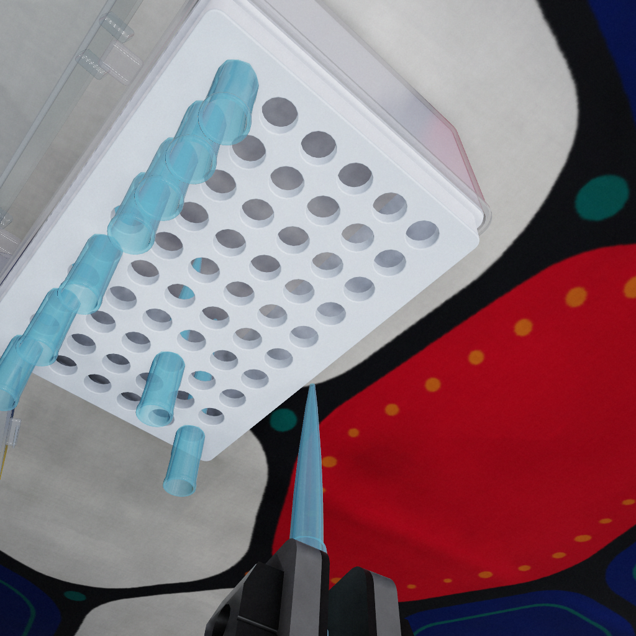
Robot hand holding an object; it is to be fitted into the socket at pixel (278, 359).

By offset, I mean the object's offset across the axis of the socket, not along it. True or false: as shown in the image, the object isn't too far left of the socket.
True
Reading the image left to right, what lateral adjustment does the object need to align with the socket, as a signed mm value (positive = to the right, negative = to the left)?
-9.7 mm
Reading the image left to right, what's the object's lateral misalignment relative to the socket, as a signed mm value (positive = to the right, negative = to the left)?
+9.7 mm
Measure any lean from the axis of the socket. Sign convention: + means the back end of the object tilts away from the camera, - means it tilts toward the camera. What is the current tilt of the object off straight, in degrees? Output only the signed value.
-6
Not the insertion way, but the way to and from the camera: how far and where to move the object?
5.7 mm closer to the camera
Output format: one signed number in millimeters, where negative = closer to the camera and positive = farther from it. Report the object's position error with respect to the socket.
5.7
